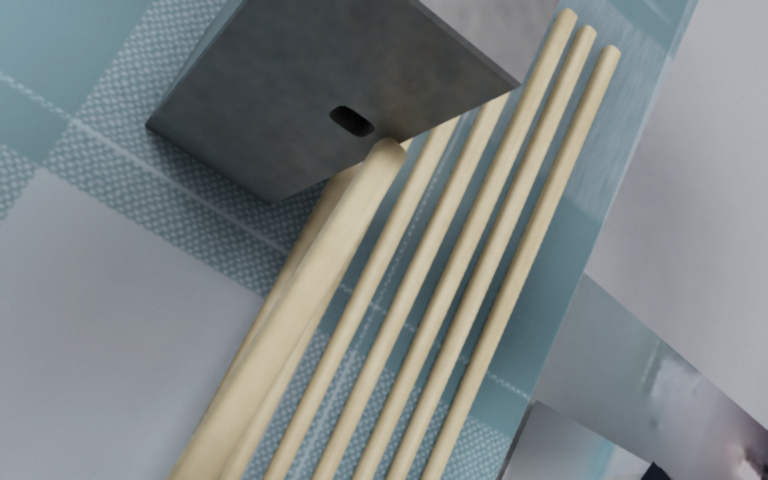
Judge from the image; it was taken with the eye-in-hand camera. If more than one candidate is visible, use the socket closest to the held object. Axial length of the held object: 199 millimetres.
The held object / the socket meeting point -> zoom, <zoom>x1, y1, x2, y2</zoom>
<zoom>280, 40, 560, 320</zoom>
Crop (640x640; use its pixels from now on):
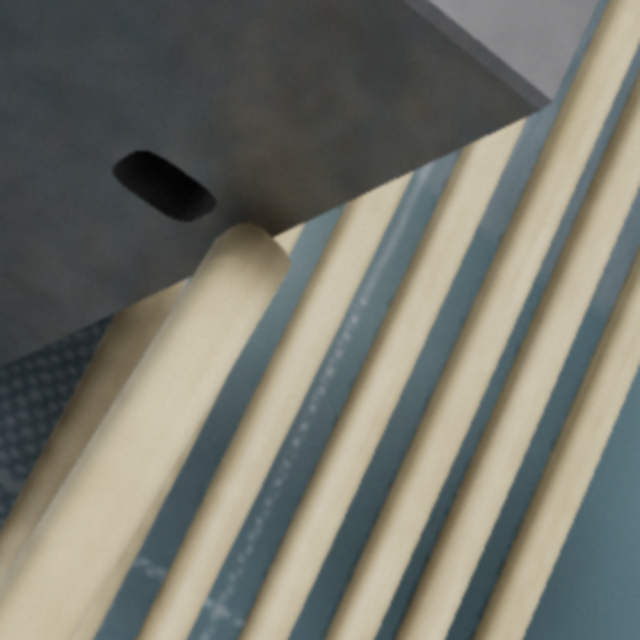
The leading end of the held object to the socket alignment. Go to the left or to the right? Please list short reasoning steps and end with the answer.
Leading end at (255, 250), socket at (164, 187)
Gap along the axis ≈ 1.0 mm
Pushed straight in, it lands at (260, 240)
Its miss has a component of 109.9 px to the right
Scale that way ≈ 12.61 px/mm
Offset = 109.9 / 12.61 = 8.7 mm
=> left
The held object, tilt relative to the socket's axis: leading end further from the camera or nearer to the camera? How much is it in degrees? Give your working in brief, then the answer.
If it were straight, the held object would be seen about 64° from end-on
It's seen about 49° from end-on
Its back end leans 64 - 49 = 15° nearer to the camera, so its leading end points further from the camera
=> further, 15°
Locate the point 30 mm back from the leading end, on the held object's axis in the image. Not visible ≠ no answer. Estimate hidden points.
(86, 528)
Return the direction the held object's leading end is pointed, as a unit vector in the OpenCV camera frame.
[0.40, -0.72, 0.57]
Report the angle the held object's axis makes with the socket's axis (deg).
15°
